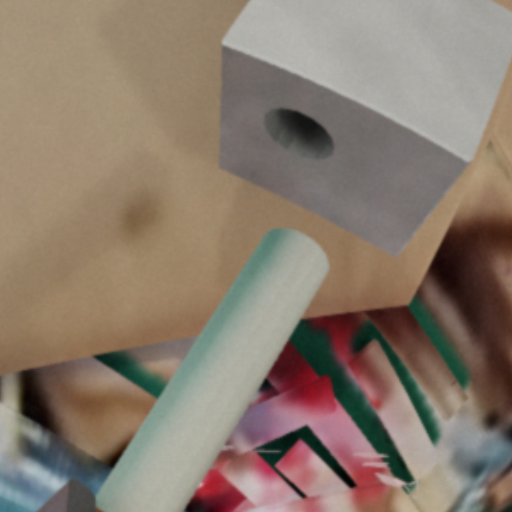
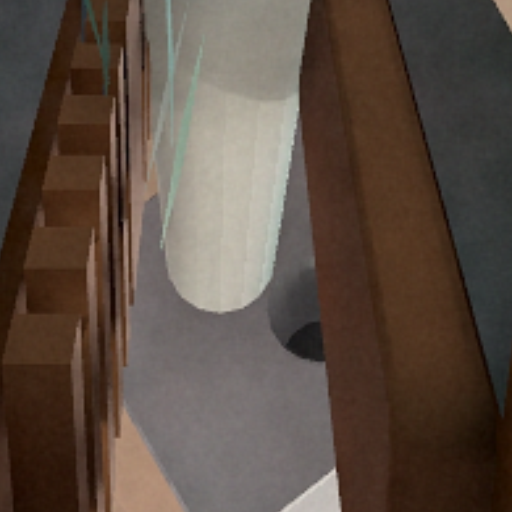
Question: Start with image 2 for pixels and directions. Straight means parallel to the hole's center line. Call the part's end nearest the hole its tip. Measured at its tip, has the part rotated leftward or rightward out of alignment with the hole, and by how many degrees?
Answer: Leftward, 6°
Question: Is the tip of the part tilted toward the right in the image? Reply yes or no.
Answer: no
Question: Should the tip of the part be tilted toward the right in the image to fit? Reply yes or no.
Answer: yes
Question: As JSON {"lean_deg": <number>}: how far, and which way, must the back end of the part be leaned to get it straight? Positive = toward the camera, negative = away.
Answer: {"lean_deg": -6}
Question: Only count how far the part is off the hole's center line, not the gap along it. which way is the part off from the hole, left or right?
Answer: left
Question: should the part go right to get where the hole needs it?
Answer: yes
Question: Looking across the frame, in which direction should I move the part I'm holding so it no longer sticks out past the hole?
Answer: To the right.
